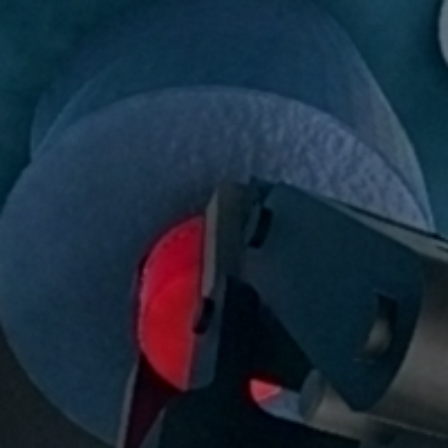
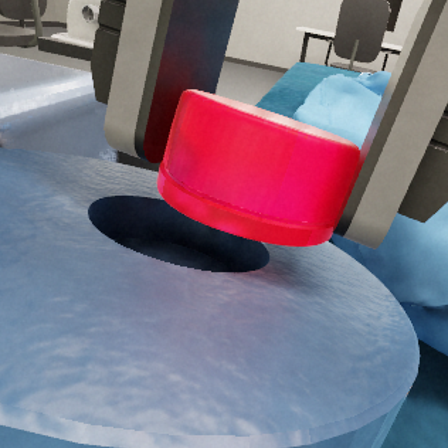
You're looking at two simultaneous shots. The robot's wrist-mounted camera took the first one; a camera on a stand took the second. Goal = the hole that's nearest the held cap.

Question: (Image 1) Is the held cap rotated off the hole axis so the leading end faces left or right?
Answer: Left

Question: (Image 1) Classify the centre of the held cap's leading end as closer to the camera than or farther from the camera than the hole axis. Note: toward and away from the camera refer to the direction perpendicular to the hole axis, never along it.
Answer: Closer

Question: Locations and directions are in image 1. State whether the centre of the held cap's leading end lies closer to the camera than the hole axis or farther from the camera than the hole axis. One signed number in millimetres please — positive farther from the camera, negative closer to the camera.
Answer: -9.0

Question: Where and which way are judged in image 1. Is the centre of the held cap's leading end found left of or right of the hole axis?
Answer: Right

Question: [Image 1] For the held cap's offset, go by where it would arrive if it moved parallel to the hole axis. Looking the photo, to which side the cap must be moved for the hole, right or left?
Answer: Left

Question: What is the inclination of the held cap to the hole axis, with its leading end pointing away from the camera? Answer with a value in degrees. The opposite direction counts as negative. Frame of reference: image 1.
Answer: -2
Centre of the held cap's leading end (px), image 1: (227, 287)
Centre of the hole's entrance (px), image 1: (213, 302)
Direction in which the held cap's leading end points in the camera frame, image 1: [0.05, -0.30, 0.95]
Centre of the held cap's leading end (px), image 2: (247, 204)
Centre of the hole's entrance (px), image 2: (186, 229)
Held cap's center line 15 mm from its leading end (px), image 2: (273, 123)
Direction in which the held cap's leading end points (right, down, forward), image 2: [-0.32, 0.90, 0.28]
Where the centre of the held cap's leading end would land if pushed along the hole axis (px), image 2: (232, 247)
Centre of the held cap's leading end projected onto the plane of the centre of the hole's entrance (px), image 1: (230, 263)
